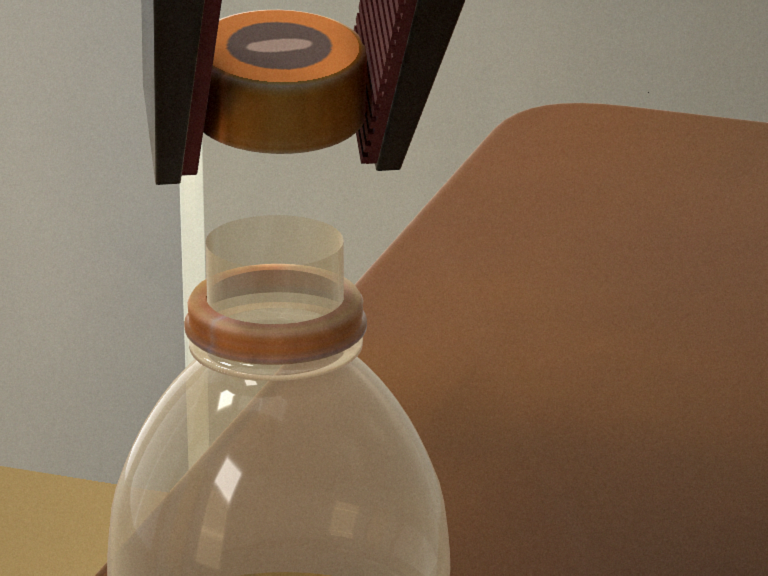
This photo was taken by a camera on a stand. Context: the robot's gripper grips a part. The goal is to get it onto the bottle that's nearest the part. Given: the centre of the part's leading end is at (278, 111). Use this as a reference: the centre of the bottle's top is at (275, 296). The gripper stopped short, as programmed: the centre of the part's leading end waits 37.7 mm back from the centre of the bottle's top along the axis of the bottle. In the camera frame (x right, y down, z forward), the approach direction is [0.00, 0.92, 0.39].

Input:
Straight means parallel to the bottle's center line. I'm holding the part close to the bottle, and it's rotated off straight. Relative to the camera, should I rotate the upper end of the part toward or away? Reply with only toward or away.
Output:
away

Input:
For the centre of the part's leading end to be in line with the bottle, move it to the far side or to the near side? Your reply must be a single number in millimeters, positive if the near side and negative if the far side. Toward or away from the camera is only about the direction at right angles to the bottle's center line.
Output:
-1.7

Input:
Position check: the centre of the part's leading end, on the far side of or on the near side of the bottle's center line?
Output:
Near side
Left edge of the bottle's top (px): (187, 297)
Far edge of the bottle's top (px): (275, 262)
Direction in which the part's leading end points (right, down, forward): [-0.04, 0.85, 0.52]
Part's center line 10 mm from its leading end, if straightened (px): (277, 60)
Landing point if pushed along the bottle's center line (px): (280, 299)
